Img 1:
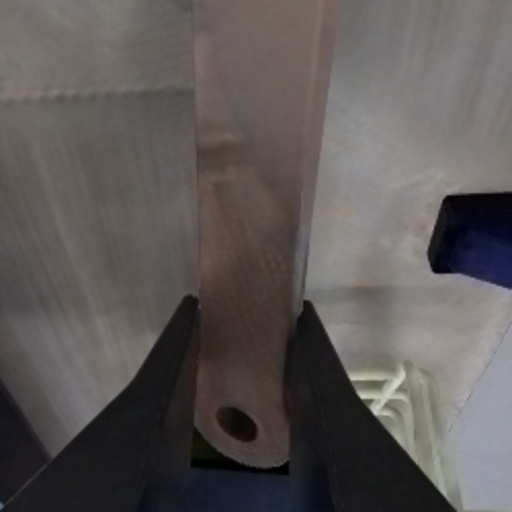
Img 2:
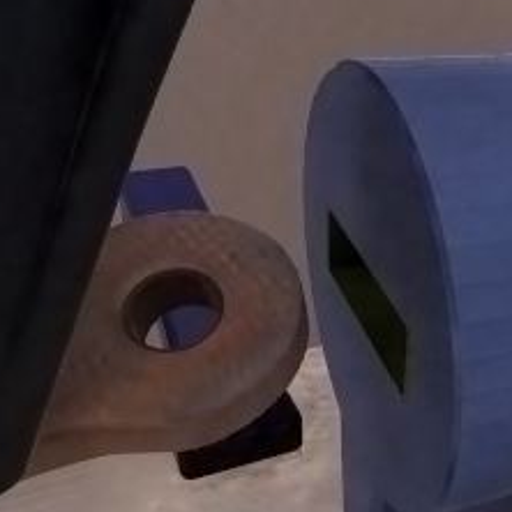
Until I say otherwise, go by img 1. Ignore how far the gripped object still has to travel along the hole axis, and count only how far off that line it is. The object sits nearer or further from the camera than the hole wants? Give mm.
Nearer, 2.8 mm.
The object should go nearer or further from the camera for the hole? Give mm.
Further, 2.8 mm.
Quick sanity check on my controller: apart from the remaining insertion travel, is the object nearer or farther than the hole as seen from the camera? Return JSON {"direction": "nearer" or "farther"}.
{"direction": "nearer"}
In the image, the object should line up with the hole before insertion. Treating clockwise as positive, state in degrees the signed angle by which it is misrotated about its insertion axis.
+23.0°
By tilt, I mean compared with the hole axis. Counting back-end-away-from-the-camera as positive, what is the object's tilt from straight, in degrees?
12.1 degrees
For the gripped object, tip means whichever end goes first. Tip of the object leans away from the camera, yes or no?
No
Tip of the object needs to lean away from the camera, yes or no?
Yes
